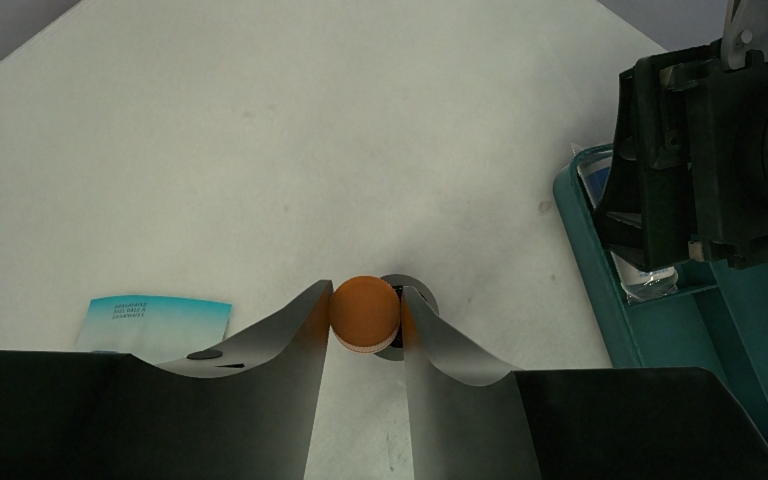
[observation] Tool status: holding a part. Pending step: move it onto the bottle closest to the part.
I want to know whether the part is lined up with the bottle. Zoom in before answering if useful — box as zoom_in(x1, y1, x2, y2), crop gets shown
zoom_in(260, 200, 480, 420)
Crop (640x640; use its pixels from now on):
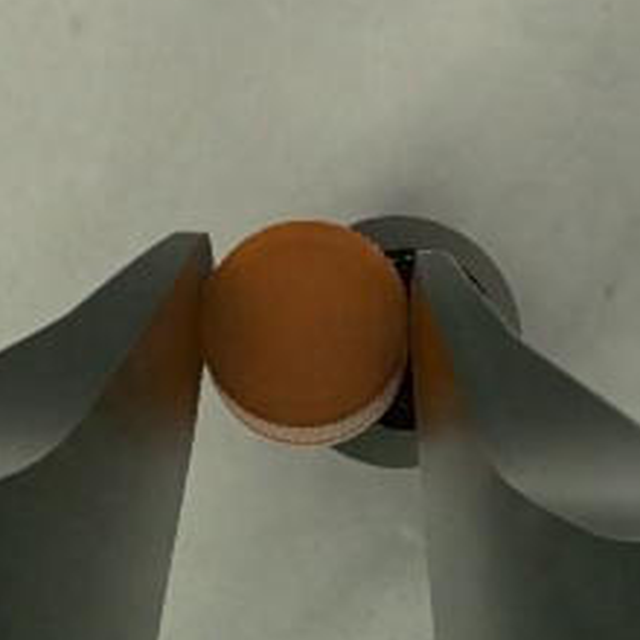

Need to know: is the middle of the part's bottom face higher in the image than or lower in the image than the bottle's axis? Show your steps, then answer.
Leading end at (308,344), bottle at (417,336)
Gap along the axis ≈ 3.0 mm
Pushed straight on, it lands at (308,345)
Its miss has a component of 8.1 px down in the image
Scale that way ≈ 6.83 px/mm
Offset = 8.1 / 6.83 = 1.2 mm
Answer: Lower

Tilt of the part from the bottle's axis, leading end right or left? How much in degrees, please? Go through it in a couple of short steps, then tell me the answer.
Leading end at (308,344)
10 mm back along its center line: (305,329)
If it were straight, that would be at (307,344)
The difference has a component of 2.3 px left
At about 7.28 px/mm, that's 2.3 / 7.28 = 0.3 mm
Its tail end leans asin(0.3 / 10) = 2° that way, so its leading end points right
Answer: 2 deg right

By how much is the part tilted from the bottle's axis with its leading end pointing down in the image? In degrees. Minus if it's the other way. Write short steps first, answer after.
Leading end at (308,344)
10 mm back along its center line: (305,329)
If it were straight, that would be at (307,344)
The difference has a component of 15.5 px up in the image
At about 7.42 px/mm, that's 15.5 / 7.42 = 2.1 mm
Its tail end leans asin(2.1 / 10) = 12° that way, so its leading end points down in the image
Answer: 12

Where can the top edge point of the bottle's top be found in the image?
(416,256)

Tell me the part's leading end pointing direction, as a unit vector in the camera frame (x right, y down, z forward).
[-0.01, 0.41, 0.91]

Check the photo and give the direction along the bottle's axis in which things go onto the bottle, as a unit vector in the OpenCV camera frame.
[-0.05, 0.21, 0.98]

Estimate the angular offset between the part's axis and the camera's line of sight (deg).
12
